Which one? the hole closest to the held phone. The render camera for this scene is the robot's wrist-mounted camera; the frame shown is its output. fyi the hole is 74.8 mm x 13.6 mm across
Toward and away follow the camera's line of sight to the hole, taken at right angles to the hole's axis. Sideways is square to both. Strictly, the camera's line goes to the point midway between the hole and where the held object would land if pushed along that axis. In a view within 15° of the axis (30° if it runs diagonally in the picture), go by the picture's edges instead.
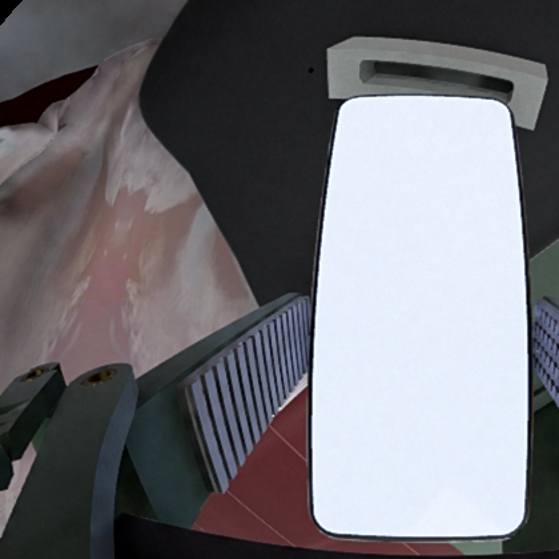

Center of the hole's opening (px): (434, 78)
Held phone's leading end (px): (424, 98)
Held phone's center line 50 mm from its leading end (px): (423, 199)
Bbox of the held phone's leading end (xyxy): [350, 91, 499, 108]
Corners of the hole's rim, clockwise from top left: (359, 59), (515, 81), (509, 106), (359, 83)
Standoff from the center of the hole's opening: 33.0 mm
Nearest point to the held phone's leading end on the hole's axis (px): (417, 98)
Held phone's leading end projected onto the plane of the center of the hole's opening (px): (440, 79)
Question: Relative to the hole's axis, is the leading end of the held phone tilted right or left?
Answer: Left
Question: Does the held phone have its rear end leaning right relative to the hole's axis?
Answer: Yes
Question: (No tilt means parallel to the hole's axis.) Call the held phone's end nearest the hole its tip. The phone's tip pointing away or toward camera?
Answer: toward
